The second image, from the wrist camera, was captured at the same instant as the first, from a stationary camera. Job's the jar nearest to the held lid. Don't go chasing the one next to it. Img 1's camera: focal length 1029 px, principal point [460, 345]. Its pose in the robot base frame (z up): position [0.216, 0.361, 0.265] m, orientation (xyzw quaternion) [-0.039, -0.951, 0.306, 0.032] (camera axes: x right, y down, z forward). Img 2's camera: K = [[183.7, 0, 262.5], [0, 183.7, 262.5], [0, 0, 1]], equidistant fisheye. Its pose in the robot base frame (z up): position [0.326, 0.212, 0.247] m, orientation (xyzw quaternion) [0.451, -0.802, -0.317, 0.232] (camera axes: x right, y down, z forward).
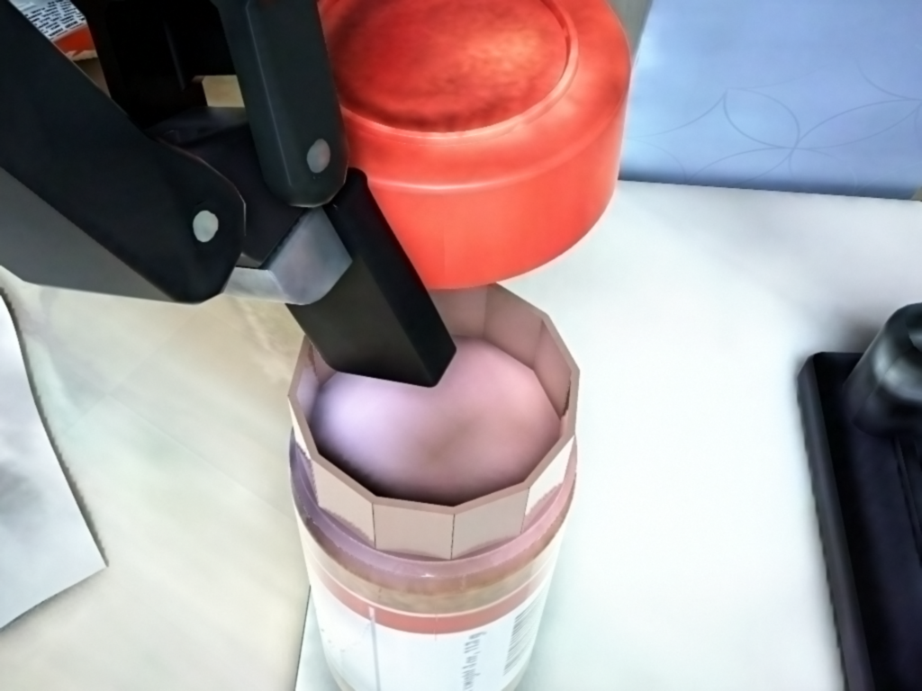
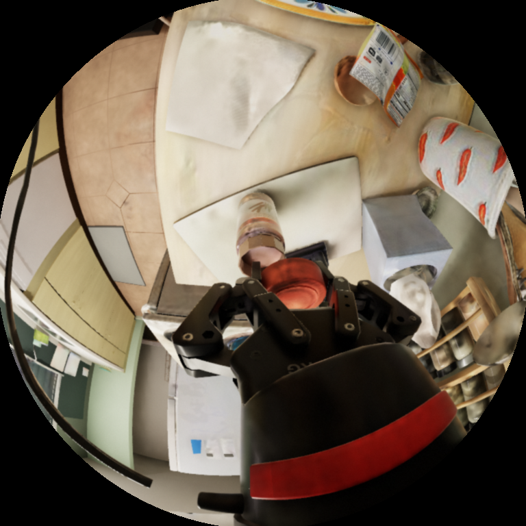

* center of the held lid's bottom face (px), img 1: [440, 149]
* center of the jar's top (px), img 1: [435, 382]
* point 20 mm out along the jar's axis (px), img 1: [438, 309]
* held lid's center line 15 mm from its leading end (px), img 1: [439, 73]
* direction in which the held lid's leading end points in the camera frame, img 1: [0.00, 0.57, 0.82]
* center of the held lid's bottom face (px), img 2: [290, 281]
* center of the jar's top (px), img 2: [262, 264]
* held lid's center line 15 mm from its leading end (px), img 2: [292, 295]
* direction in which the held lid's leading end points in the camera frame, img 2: [-0.05, -0.70, 0.71]
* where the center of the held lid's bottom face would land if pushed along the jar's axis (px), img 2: [284, 256]
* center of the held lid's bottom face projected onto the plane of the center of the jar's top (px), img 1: [437, 276]
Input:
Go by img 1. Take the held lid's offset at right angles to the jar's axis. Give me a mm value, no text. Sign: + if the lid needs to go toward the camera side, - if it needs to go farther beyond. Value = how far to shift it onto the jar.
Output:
23.0
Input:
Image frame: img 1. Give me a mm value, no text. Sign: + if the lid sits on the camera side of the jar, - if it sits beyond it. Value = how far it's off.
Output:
-23.0
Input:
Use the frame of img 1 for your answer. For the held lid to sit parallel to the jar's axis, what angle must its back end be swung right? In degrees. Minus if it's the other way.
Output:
2
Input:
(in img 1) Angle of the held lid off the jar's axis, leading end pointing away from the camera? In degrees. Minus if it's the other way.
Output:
1
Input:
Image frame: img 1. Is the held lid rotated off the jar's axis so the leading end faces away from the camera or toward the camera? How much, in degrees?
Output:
1 deg away
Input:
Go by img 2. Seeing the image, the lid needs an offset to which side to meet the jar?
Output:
The left
